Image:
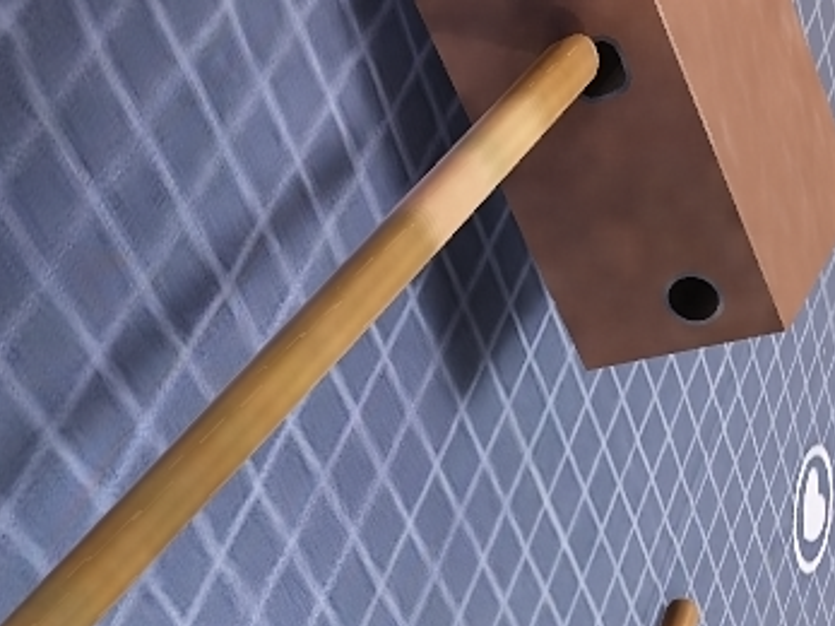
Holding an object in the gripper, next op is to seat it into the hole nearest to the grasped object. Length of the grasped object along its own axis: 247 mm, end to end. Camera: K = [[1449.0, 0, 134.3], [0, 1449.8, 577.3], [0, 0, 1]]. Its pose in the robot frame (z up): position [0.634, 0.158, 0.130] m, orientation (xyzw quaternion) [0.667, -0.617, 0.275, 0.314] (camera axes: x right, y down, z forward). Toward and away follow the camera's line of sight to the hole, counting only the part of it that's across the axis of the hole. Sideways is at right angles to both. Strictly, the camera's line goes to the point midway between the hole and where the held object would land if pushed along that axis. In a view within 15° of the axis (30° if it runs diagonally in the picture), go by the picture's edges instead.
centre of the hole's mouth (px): (596, 69)
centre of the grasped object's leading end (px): (580, 52)
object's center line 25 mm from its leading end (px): (508, 130)
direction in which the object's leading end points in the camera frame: [0.56, -0.62, 0.55]
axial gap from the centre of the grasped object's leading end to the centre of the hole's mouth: 4.6 mm
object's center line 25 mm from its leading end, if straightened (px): (510, 131)
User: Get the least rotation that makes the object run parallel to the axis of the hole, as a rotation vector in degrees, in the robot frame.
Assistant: [0, 0, 0]
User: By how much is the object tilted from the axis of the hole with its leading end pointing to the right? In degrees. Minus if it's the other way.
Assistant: 0.7
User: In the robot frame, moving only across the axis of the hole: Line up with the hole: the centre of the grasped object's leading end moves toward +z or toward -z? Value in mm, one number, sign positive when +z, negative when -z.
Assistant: -0.2
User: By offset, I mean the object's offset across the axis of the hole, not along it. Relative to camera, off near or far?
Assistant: Near
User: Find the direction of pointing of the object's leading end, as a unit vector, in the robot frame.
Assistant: [0.65, -0.76, 0.01]
